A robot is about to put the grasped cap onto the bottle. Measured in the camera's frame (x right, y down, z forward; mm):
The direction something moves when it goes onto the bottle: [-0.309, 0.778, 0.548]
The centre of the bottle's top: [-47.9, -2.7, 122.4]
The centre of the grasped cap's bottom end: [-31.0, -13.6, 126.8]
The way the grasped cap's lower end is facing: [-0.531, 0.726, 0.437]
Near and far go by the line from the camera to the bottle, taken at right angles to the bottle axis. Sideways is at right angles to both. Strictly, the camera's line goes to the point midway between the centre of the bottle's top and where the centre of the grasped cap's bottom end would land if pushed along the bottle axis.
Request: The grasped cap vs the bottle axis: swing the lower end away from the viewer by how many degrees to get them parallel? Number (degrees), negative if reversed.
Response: 1.2

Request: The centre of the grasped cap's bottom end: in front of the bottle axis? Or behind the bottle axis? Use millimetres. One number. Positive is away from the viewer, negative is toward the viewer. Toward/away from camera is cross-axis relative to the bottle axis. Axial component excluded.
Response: 7.4

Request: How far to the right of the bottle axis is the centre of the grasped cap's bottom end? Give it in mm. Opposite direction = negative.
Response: 15.4

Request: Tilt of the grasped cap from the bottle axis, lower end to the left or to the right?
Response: Left
